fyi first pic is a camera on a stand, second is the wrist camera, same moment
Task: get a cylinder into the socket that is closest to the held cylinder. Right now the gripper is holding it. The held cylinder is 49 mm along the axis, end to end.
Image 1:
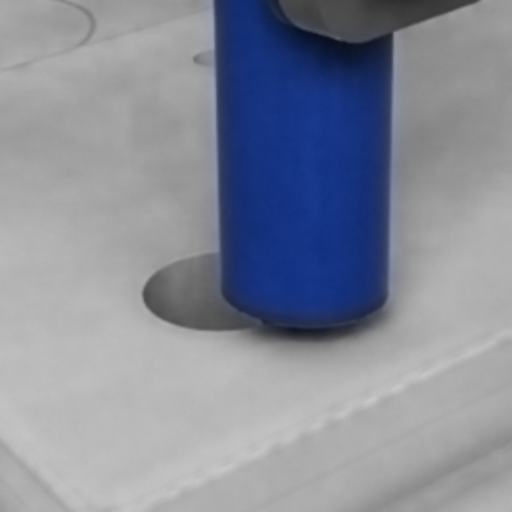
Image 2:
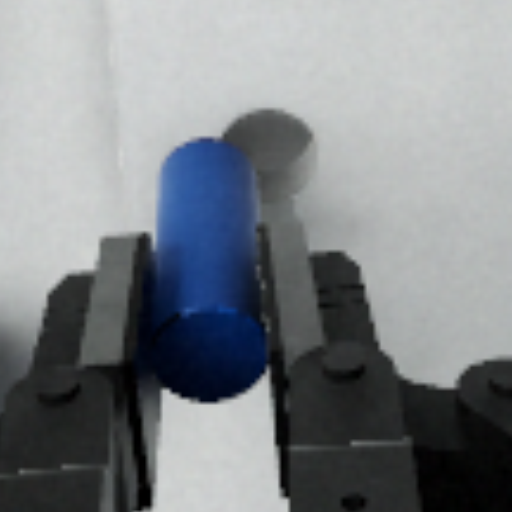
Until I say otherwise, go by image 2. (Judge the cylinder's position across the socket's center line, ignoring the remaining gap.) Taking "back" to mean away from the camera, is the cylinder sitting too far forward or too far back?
too far back
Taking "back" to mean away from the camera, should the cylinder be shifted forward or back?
forward
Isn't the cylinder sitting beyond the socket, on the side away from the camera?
Yes
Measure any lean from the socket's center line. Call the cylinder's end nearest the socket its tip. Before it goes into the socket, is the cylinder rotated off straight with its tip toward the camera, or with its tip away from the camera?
It's rotated with its tip toward the camera.
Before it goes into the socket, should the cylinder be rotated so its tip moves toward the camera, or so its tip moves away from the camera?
It should be rotated so its tip moves away from the camera.
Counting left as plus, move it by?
-10.1 mm
